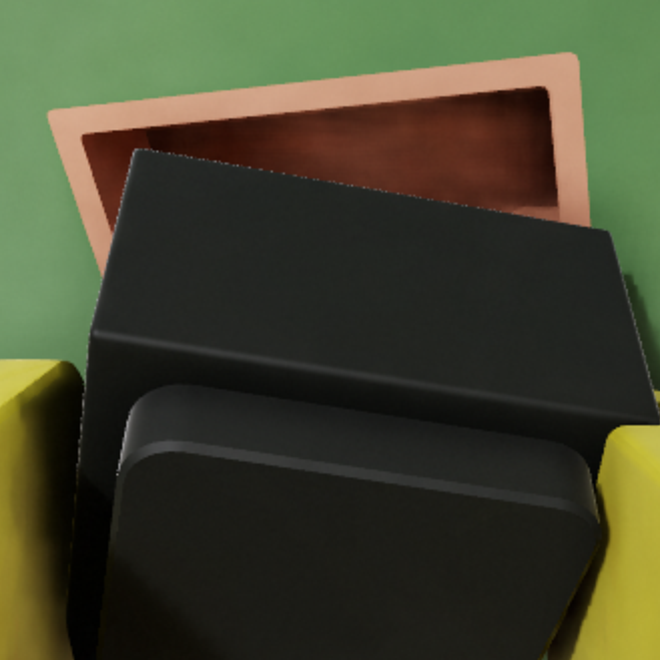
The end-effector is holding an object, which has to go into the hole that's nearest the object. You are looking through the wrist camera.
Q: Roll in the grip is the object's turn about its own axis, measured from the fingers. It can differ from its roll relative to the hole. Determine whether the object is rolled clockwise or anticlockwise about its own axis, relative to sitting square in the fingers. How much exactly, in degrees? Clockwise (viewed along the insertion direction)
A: Clockwise, 11°
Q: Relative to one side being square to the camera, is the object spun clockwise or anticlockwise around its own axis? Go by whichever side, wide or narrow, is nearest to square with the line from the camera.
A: Clockwise
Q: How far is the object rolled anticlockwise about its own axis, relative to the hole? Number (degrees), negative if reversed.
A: -23
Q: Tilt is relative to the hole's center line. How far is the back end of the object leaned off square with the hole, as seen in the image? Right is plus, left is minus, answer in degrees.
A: 11°
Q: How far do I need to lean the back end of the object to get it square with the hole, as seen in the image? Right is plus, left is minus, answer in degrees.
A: -11°
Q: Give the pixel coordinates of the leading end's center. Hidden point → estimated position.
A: (330, 374)
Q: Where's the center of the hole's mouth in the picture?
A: (344, 317)
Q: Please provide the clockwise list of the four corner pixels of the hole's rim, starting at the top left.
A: (78, 134), (548, 85), (583, 482), (195, 487)
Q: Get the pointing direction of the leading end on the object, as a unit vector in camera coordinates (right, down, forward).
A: [0.03, -0.68, 0.73]
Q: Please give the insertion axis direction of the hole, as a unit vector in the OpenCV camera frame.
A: [0.22, -0.63, 0.75]
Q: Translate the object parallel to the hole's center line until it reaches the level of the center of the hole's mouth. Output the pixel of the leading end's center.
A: (349, 318)
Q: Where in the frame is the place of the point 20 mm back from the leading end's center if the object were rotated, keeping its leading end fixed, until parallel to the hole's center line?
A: (264, 565)
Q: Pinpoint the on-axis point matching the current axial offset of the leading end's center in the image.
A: (324, 372)
